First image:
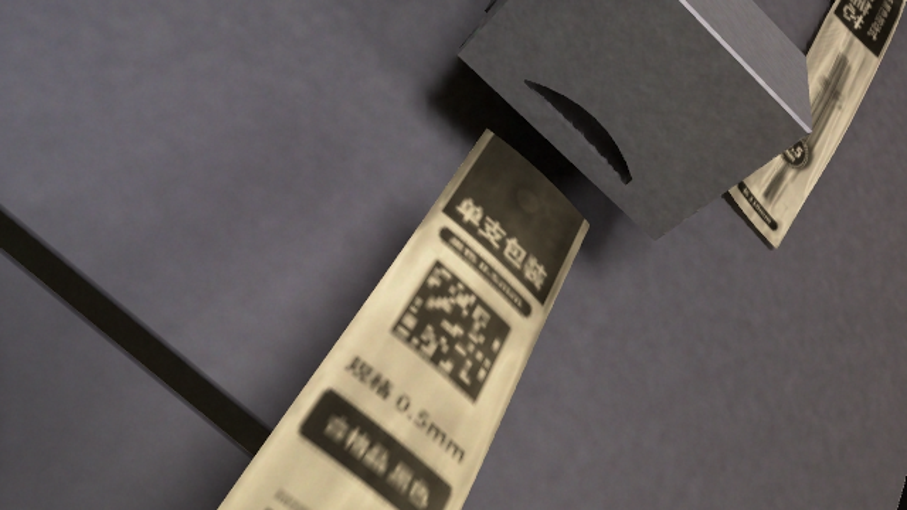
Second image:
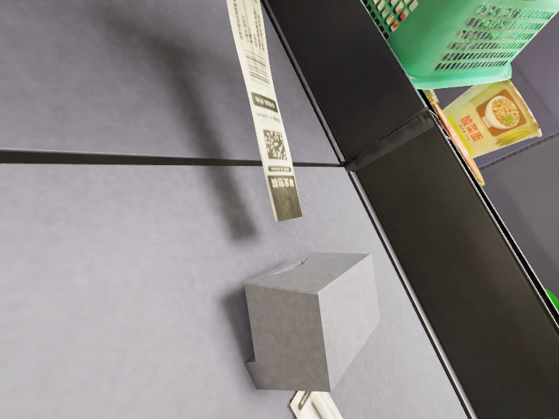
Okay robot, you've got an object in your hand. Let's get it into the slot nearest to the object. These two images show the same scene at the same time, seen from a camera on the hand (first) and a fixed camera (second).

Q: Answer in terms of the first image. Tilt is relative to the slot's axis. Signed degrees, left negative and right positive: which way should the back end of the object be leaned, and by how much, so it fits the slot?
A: +3°

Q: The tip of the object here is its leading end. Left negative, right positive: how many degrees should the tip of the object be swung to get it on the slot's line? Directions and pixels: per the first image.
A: -3°

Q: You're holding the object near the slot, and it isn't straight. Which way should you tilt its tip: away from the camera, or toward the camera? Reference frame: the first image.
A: away

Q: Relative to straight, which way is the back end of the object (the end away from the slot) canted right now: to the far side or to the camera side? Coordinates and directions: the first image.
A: Far side

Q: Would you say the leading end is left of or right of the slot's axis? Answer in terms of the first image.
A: Left
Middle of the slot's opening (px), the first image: [584, 126]
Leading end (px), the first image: [540, 175]
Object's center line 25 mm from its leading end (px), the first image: [494, 257]
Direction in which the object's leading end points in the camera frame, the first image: [0.37, -0.60, 0.71]
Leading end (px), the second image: [291, 219]
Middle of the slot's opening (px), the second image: [295, 265]
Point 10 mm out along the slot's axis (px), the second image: [292, 247]
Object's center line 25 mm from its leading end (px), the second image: [282, 174]
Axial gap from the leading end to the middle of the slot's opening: 24.9 mm
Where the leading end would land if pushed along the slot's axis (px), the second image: [297, 263]
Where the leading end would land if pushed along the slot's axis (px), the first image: [566, 117]

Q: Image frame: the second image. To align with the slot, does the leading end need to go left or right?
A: Left

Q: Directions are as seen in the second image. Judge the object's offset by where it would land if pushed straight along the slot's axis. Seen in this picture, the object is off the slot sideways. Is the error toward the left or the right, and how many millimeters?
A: Toward the right, 1.3 mm

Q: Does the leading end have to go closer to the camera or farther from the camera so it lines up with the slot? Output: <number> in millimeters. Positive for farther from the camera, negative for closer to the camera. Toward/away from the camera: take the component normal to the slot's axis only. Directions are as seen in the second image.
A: -4.0

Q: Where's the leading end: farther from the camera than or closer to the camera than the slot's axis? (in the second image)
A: Farther
